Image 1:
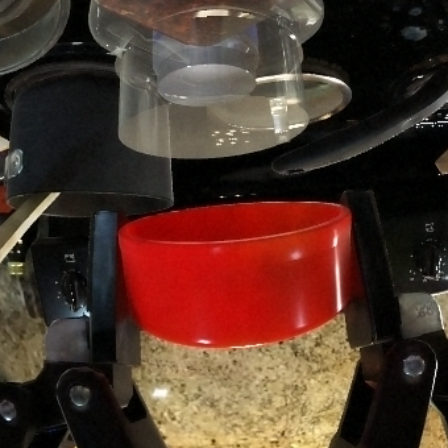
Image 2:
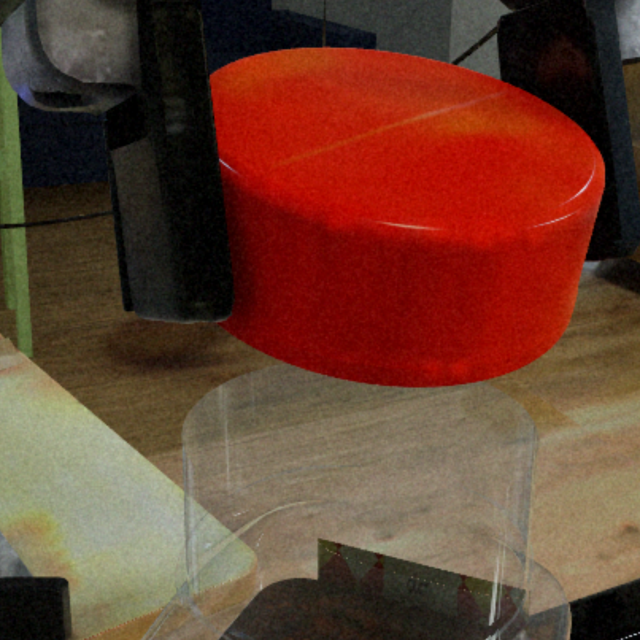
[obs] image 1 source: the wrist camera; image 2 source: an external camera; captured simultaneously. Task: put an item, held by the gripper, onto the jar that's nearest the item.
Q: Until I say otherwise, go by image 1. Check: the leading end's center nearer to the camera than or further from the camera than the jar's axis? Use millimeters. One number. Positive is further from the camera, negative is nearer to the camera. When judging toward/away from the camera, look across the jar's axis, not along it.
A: -3.6
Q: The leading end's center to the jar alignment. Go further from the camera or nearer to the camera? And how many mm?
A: further, 3.6 mm
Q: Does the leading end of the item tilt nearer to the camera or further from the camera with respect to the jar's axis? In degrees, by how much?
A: nearer, 15 degrees
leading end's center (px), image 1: (233, 215)
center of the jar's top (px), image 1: (214, 134)
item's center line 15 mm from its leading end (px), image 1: (238, 273)
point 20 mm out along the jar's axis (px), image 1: (219, 209)
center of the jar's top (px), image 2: (363, 425)
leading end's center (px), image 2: (378, 267)
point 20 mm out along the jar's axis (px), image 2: (368, 292)
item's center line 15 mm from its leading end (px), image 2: (394, 172)
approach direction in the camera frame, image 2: [-0.04, 0.95, 0.30]
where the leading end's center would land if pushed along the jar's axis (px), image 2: (372, 410)
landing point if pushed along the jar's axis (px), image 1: (226, 129)
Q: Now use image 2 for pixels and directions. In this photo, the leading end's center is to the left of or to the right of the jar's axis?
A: right
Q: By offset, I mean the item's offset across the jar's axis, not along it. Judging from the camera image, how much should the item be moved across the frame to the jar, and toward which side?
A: 1.2 mm toward the left
